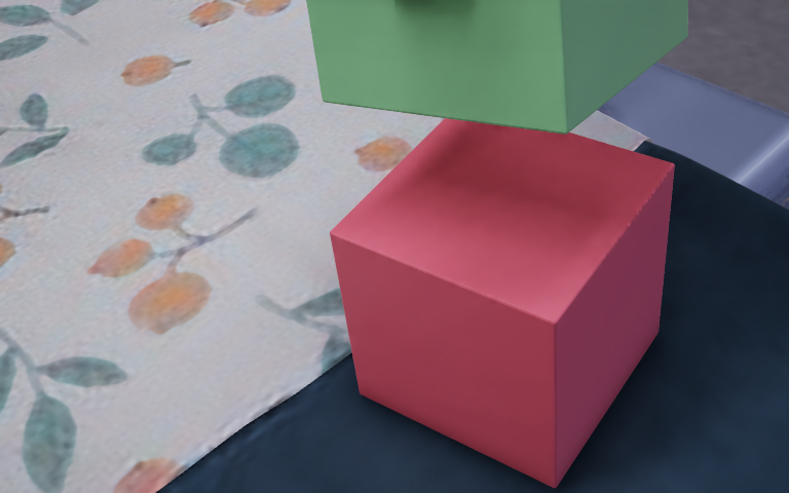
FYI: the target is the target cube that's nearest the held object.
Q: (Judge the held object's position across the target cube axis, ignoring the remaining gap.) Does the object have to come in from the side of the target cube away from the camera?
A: Yes

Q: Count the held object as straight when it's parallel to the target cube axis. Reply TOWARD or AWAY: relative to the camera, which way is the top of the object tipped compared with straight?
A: AWAY

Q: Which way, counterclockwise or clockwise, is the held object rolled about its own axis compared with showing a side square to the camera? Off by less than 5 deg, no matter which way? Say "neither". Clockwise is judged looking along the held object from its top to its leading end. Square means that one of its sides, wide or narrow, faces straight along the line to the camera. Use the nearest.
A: clockwise
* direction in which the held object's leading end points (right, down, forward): [0.13, 0.88, 0.46]
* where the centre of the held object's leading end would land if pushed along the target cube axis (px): (511, 173)
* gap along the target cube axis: 34.6 mm

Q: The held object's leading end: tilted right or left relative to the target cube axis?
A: right
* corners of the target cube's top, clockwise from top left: (326, 232), (462, 97), (677, 162), (556, 324)
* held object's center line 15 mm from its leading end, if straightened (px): (505, 19)

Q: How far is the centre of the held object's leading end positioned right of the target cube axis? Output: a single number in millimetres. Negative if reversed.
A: 2.4

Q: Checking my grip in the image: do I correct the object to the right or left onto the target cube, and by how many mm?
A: Left, 2.4 mm
